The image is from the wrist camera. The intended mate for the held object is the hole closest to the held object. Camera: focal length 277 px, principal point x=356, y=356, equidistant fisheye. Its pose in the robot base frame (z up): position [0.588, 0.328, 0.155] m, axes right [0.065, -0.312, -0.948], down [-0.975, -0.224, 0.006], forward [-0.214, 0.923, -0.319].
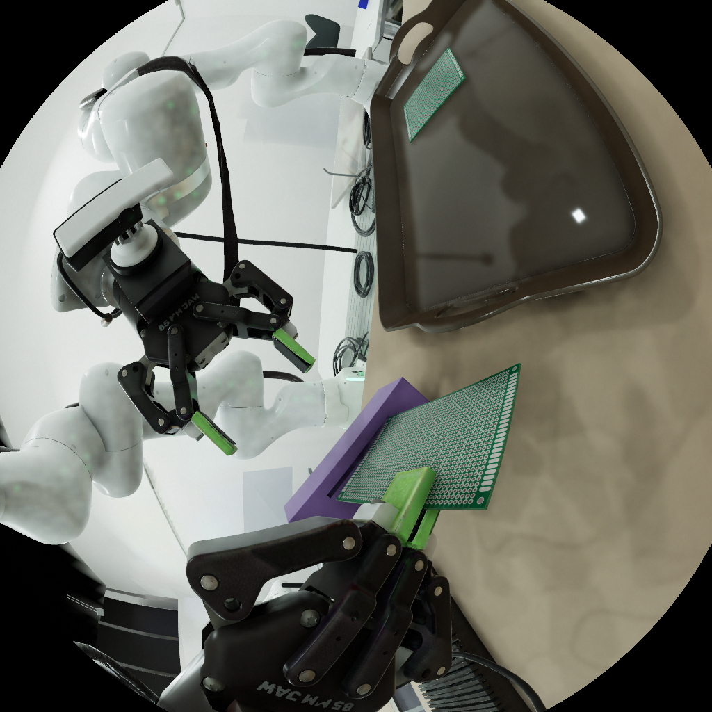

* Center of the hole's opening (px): x=360, y=455

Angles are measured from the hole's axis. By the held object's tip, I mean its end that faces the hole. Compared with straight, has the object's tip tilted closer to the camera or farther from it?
Closer to the camera.

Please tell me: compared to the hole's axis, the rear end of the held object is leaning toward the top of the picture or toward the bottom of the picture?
Up

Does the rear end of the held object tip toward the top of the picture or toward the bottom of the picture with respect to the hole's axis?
Up

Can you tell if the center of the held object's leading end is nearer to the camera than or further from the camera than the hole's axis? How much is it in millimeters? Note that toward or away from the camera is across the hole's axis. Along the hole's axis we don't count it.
Nearer, 0.1 mm
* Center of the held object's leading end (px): x=365, y=456
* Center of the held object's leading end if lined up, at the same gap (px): x=365, y=456

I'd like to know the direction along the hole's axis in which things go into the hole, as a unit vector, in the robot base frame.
[-0.51, 0.86, 0.00]
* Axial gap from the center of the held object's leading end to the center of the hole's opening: 11.5 mm
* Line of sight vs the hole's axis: 19 degrees
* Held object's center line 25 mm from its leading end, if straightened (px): x=378, y=457
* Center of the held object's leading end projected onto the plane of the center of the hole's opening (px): x=360, y=455
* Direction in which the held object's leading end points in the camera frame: [-0.48, 0.39, 0.79]
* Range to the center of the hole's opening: 22.1 cm

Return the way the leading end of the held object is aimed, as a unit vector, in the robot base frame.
[-0.58, 0.79, 0.21]
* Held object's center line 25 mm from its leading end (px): x=384, y=453

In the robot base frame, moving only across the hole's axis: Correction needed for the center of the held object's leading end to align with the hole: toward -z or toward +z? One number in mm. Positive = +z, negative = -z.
-0.1
